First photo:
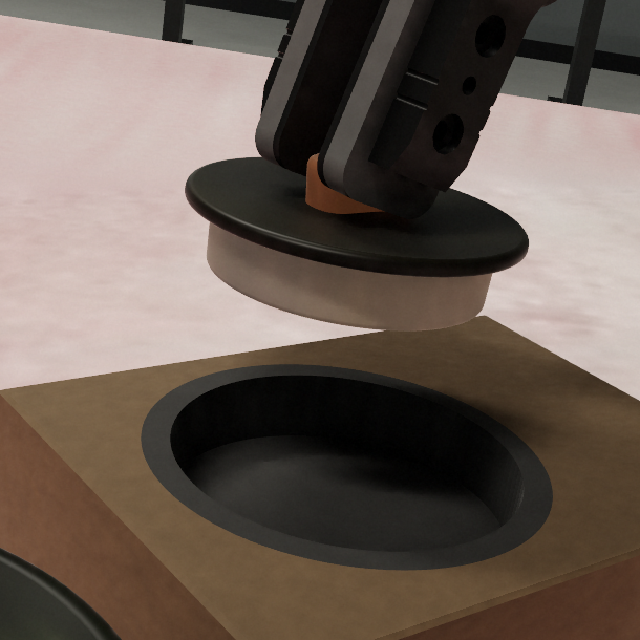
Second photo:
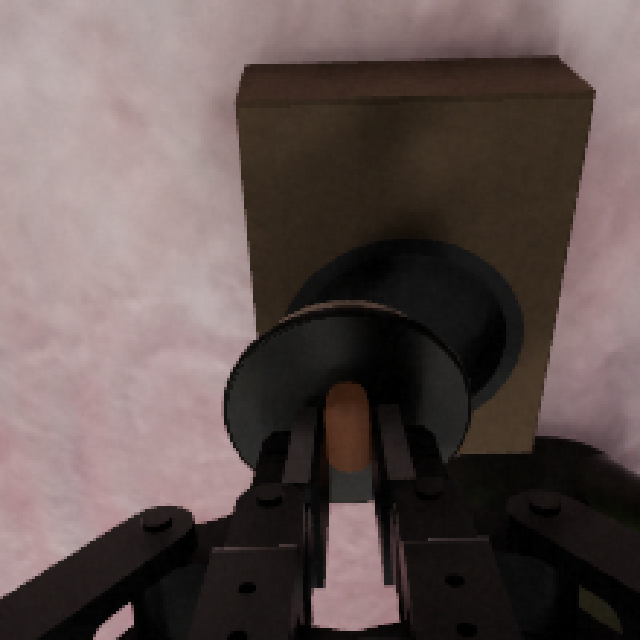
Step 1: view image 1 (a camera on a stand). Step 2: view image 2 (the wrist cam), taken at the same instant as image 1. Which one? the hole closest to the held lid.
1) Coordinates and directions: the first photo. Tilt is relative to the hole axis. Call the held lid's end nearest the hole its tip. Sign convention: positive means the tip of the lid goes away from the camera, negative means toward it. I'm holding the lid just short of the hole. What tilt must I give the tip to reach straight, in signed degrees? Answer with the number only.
2
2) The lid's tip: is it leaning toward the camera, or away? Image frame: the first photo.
toward
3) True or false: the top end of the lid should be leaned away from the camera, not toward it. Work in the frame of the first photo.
False
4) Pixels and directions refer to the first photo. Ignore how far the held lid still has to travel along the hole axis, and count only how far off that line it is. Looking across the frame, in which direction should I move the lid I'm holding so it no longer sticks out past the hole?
To the right.
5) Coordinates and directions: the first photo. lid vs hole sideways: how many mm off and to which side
5.5 mm, left
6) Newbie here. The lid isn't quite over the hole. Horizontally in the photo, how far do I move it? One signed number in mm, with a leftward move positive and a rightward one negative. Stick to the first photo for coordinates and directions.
-5.5 mm
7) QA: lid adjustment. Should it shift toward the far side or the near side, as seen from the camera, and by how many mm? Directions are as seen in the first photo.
Near side, 17.5 mm
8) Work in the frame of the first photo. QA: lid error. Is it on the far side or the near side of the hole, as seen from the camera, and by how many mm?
Far side, 17.5 mm
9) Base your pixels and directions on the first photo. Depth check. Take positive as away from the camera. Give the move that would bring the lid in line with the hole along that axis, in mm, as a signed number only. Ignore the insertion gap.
-17.5
